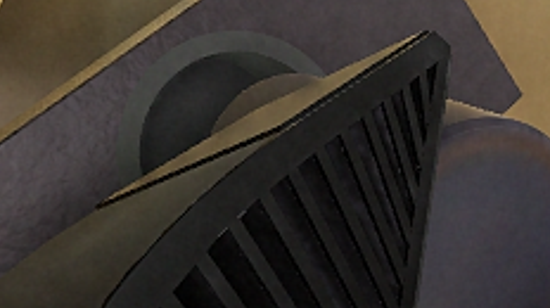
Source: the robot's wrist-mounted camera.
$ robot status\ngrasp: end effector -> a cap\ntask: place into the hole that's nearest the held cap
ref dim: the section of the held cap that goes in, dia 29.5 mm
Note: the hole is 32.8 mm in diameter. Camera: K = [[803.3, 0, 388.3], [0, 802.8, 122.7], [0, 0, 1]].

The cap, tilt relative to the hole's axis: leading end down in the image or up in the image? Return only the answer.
up
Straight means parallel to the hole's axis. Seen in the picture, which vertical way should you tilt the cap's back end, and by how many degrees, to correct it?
Up, 12°
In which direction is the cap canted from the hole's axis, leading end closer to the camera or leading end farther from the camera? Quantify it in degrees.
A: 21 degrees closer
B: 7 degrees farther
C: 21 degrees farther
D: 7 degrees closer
D
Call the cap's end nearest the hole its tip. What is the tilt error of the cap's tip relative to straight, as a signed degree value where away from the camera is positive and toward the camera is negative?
-7°
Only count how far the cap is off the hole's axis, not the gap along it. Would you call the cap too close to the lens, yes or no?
No
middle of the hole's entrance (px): [242, 151]
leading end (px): [289, 161]
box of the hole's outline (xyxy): [140, 51, 333, 251]
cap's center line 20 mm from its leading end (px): [355, 203]
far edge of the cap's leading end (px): [364, 170]
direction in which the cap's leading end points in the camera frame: [-0.52, -0.23, 0.82]
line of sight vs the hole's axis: 18 degrees
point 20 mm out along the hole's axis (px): [286, 158]
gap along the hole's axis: 14.4 mm
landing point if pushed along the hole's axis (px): [257, 156]
